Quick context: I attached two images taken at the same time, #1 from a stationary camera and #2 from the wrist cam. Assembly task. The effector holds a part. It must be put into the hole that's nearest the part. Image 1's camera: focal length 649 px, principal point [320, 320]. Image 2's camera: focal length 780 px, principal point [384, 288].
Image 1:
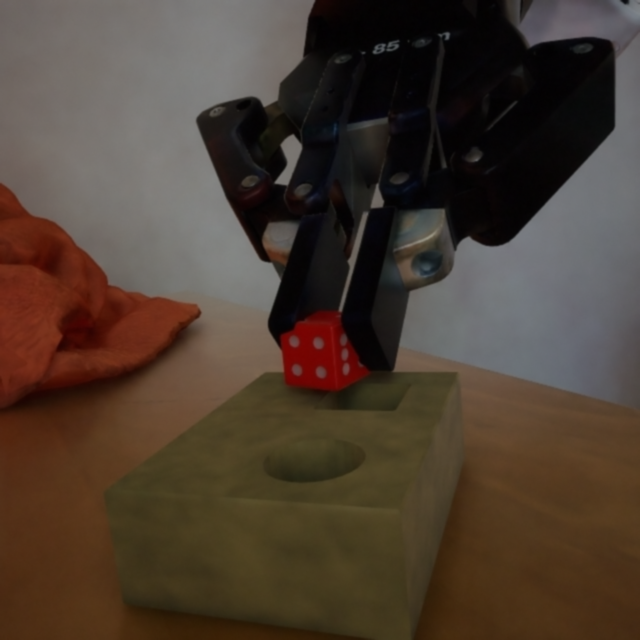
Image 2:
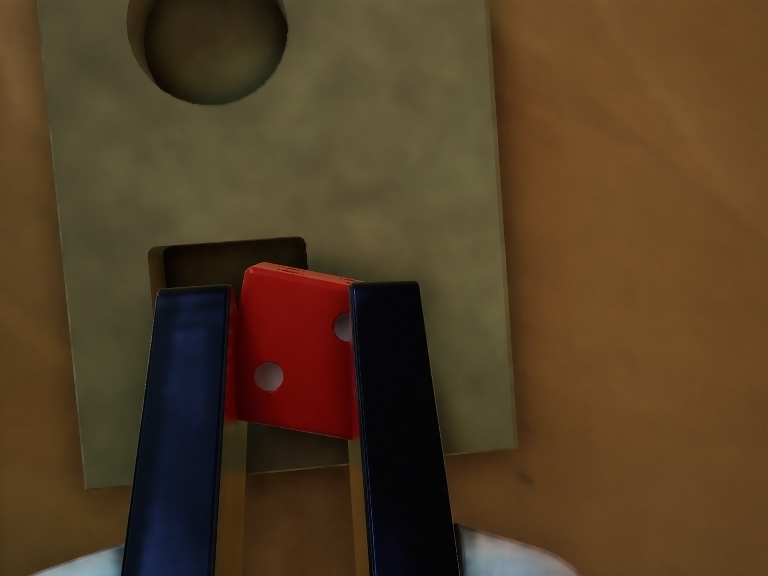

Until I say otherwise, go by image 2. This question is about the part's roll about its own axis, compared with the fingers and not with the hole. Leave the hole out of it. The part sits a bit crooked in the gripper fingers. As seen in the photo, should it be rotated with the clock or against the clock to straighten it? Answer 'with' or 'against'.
against
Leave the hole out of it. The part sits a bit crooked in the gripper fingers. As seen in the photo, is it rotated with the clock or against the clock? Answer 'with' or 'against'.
with
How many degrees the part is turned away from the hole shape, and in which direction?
15.6° clockwise
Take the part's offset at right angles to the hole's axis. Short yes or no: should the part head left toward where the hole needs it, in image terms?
Yes
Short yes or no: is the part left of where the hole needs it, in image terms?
No
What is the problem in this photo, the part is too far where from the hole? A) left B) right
B
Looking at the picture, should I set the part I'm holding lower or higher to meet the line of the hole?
higher
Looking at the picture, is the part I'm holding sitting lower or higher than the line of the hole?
lower
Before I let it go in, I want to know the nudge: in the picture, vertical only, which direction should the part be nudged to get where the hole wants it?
Up
